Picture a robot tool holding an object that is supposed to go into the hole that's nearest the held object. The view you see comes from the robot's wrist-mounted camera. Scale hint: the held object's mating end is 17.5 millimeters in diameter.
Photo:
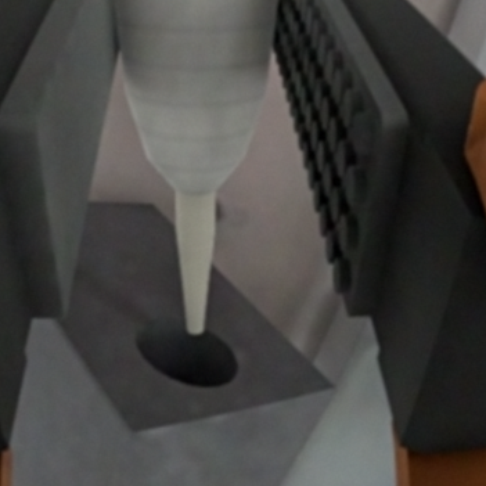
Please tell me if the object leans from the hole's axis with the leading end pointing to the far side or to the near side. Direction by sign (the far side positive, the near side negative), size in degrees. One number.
5

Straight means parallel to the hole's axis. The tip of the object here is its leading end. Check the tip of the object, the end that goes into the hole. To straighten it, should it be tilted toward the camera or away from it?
Toward the camera

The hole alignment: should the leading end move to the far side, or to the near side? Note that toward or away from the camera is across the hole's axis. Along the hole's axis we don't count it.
Near side

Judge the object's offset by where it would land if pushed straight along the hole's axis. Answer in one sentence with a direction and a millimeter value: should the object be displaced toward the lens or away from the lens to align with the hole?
It should be displaced 0.8 mm toward the lens.

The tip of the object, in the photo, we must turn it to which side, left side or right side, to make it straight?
left

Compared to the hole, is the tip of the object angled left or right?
Right.

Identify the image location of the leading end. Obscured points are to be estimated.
(195, 329)

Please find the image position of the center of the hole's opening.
(187, 351)

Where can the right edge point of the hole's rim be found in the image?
(237, 372)

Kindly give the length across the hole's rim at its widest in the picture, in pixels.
108

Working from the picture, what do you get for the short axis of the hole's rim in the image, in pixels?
59

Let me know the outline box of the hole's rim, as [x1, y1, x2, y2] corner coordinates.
[135, 318, 237, 387]

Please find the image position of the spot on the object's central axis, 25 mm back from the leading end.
(195, 204)

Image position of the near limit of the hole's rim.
(174, 380)

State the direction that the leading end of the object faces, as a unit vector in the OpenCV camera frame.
[0.00, 0.93, 0.36]

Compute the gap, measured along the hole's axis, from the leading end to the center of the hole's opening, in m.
0.0044

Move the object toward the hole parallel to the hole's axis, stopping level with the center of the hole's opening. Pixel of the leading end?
(187, 348)

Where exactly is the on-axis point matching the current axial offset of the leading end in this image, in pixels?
(195, 332)
